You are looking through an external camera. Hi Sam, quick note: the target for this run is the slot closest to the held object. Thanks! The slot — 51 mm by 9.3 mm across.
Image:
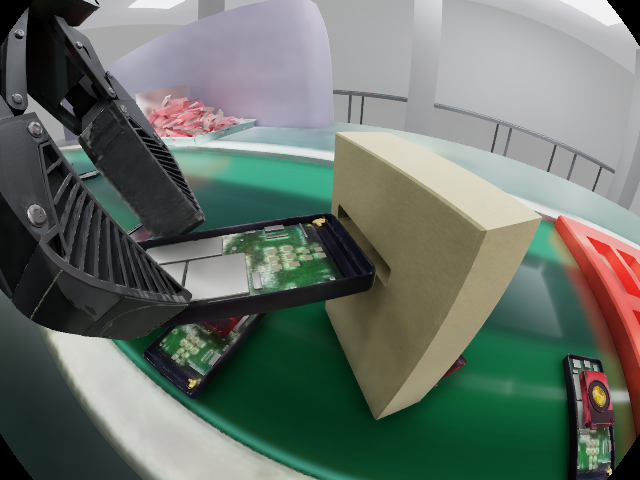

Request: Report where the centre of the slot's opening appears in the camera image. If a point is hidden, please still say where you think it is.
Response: [359, 239]
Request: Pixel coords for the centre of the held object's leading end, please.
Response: [351, 244]
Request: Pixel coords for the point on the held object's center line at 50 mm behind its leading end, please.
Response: [232, 265]
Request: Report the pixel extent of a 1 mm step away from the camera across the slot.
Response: 1.0
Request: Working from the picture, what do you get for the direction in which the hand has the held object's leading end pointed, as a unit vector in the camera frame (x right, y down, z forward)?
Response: [0.95, -0.15, 0.26]
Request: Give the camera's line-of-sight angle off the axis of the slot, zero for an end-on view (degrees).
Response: 66.1°
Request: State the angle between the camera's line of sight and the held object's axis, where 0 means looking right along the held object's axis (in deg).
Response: 68.4°
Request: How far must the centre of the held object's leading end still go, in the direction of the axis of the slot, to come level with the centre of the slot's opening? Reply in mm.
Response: 3.3 mm
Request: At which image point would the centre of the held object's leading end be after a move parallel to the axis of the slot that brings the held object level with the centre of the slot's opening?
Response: [358, 243]
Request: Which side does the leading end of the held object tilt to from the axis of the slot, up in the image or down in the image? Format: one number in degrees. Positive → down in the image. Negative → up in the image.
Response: -0.2
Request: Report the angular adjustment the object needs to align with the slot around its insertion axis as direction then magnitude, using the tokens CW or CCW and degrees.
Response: CW 3.2
